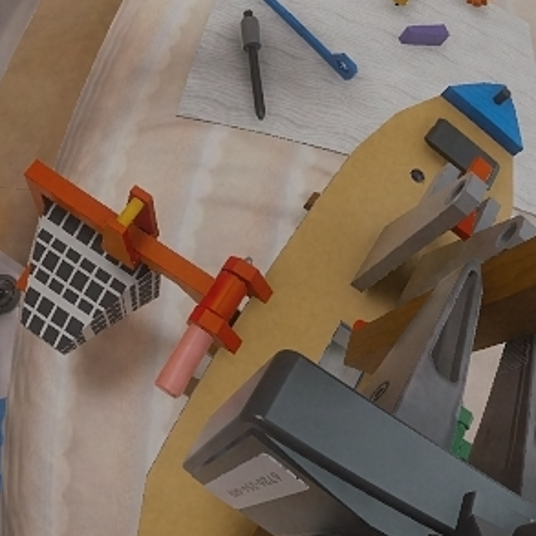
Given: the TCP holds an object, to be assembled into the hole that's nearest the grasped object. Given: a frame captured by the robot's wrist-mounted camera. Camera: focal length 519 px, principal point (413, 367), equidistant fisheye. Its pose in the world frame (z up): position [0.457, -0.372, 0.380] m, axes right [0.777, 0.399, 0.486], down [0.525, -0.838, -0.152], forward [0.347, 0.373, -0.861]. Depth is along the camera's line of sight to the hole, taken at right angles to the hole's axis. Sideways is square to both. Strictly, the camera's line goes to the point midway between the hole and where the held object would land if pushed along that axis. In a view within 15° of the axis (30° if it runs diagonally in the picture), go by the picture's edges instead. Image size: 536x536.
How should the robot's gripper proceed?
Roll the object 14 degrees clockwise, as seen from its tail end. Shift the object 1 mm away from the camera. Then push it straight in.

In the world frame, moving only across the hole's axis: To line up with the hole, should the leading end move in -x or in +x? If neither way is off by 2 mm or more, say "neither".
neither

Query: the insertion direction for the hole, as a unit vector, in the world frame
[0.00, 0.00, -1.00]

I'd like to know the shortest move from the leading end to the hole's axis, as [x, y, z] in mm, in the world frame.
[0.0, 0.6, 0.0]

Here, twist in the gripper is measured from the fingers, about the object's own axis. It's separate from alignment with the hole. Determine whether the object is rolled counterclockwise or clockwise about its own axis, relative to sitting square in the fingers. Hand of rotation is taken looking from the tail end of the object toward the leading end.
Counterclockwise

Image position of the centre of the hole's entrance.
(347, 358)

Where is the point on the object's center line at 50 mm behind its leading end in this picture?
(423, 326)

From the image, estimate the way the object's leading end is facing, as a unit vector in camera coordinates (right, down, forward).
[-0.50, 0.16, 0.85]

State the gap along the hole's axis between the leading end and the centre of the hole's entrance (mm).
27 mm

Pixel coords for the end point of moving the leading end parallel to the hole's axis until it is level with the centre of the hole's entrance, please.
(346, 359)

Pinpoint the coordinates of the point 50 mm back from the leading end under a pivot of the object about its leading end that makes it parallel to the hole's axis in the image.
(421, 326)
